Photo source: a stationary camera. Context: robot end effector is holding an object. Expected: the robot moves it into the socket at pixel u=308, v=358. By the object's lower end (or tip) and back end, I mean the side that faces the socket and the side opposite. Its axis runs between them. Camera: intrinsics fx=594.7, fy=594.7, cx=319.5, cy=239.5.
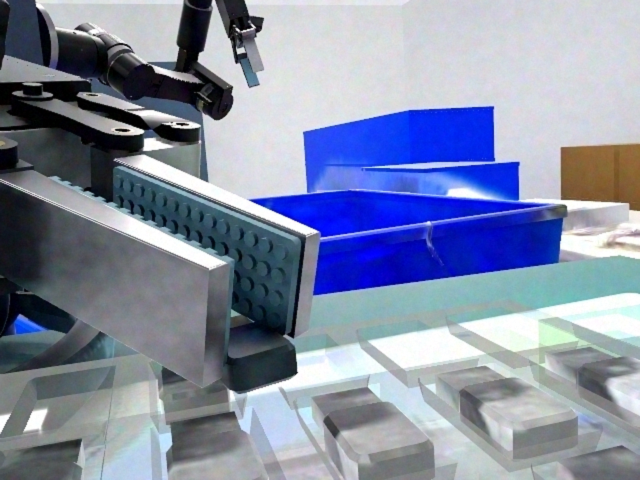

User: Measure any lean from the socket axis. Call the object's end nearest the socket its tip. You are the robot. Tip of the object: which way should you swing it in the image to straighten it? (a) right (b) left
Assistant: b
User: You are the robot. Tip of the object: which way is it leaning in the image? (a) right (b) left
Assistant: a
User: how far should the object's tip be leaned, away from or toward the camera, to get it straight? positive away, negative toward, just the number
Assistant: -3°
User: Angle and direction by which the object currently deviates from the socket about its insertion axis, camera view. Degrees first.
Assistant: 11° counterclockwise
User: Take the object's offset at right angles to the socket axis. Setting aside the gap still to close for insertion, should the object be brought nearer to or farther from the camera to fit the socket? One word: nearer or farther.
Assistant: farther
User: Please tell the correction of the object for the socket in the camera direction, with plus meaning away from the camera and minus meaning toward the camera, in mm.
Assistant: +14.7 mm
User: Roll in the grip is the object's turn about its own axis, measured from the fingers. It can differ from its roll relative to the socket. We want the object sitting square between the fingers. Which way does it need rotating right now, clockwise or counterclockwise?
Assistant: It needs rotating counterclockwise, by 25°.
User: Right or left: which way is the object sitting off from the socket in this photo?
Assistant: left
